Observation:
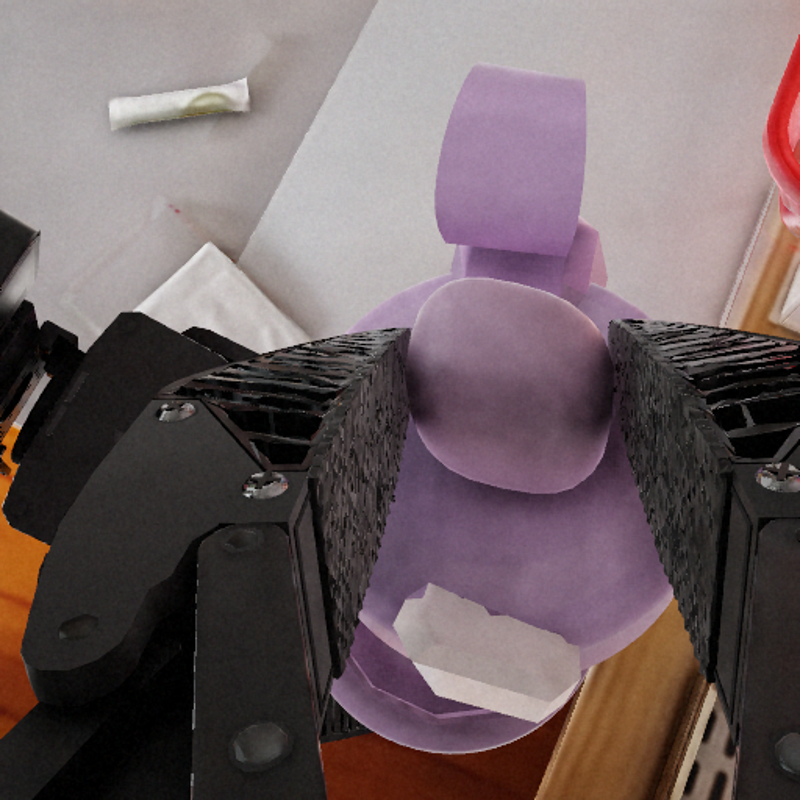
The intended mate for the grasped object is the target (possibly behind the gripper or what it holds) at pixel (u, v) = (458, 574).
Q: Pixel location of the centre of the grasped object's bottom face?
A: (501, 487)

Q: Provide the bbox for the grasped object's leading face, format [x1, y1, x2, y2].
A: [315, 326, 698, 685]

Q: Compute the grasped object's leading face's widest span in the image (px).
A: 384

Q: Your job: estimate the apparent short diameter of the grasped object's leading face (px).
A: 357

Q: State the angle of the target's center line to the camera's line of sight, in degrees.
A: 7.5

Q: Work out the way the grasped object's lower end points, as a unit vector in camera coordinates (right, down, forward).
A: [0.13, 0.46, 0.88]

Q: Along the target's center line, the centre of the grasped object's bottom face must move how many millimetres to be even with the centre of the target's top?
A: Unclear when looking along the axis: about 31 to 55 mm. A side view would help.

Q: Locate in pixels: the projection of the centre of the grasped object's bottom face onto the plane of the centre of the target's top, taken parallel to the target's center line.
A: (481, 523)

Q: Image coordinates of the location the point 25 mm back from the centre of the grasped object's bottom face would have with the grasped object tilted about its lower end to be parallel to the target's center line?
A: (518, 460)

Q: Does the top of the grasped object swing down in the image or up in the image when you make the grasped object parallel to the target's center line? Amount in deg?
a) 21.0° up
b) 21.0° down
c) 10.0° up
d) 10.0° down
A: d

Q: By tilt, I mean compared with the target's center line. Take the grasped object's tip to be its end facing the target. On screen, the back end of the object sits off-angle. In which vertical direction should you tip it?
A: Down

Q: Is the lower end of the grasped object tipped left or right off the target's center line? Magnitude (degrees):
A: 7.9° right

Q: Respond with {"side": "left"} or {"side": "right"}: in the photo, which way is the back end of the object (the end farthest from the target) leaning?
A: {"side": "left"}

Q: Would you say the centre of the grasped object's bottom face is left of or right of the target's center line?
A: Right

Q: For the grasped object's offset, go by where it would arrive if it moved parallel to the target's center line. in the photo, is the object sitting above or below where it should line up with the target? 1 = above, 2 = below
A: 1
